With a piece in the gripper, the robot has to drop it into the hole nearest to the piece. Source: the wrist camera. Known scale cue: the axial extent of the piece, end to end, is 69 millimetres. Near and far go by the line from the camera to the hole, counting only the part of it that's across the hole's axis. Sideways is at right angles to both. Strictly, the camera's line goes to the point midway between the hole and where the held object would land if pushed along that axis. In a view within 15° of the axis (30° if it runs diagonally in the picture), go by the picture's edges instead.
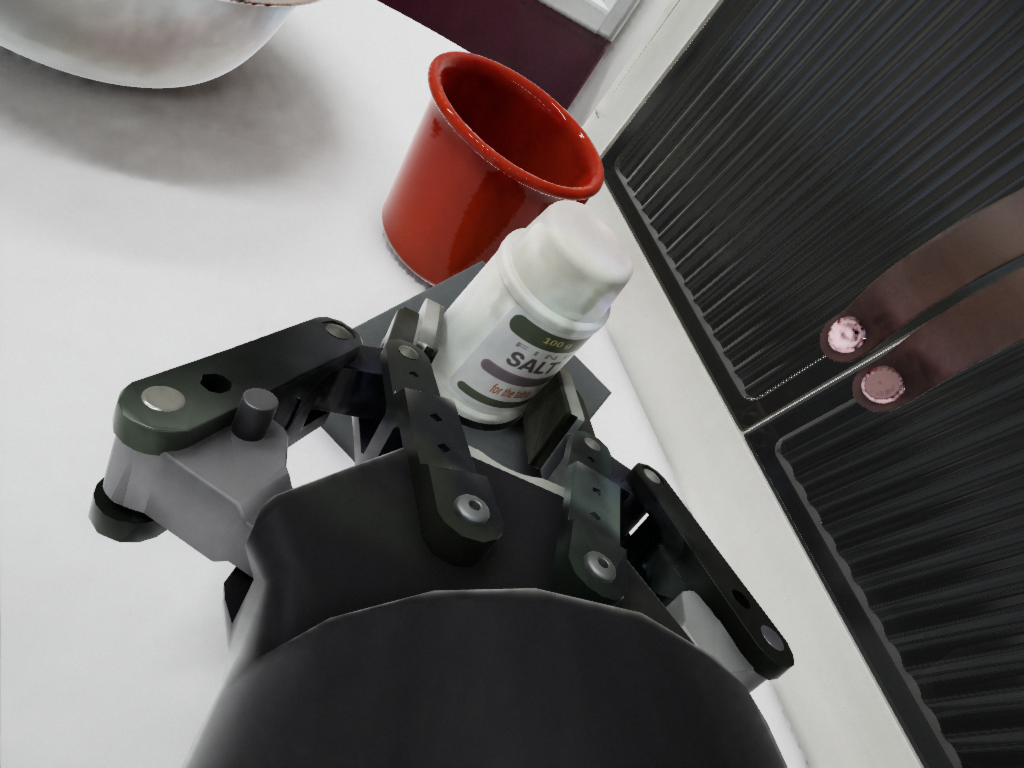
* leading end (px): (476, 369)
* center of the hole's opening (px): (474, 374)
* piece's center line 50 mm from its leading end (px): (556, 277)
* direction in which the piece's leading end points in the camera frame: [-0.51, 0.52, 0.68]
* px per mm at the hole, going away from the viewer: 2.0
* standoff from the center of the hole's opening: 2 mm
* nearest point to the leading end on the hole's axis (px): (477, 370)
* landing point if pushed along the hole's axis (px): (472, 373)
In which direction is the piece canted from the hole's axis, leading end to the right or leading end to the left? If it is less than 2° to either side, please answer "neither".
neither
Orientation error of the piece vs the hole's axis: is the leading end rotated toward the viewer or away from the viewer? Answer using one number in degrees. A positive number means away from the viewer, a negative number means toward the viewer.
0.5
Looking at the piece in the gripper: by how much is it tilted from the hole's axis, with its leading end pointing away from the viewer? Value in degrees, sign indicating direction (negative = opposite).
0.5
